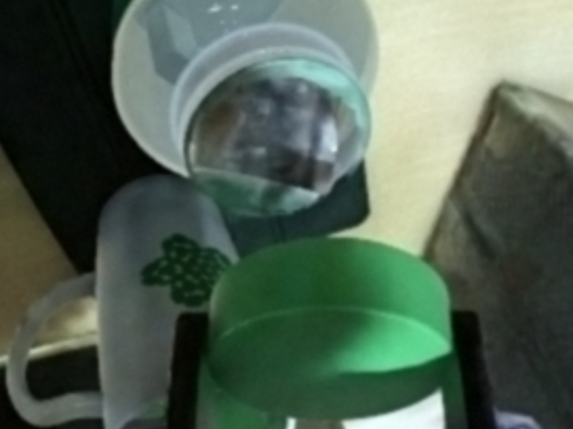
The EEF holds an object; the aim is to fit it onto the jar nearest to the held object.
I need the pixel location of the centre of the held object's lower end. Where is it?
x=330, y=311
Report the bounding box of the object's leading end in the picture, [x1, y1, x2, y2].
[212, 235, 448, 365]
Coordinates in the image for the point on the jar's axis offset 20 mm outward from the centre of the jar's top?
x=301, y=194
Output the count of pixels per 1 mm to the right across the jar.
4.0
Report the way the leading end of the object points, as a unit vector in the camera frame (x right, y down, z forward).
[-0.04, -0.83, 0.55]
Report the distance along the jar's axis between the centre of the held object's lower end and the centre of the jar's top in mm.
29.7 mm
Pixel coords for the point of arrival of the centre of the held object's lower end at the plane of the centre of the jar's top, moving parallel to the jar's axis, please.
x=298, y=233
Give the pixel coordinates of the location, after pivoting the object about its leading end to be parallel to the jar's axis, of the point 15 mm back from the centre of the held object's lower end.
x=348, y=357
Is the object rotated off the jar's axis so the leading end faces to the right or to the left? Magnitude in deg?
right, 18 deg
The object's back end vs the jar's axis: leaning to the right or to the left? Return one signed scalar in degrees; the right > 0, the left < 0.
-18
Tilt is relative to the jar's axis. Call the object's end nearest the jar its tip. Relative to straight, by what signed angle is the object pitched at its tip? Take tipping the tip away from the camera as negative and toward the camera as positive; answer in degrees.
+2°
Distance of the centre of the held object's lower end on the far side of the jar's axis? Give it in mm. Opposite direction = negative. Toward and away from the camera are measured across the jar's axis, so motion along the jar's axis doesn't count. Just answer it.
31.7
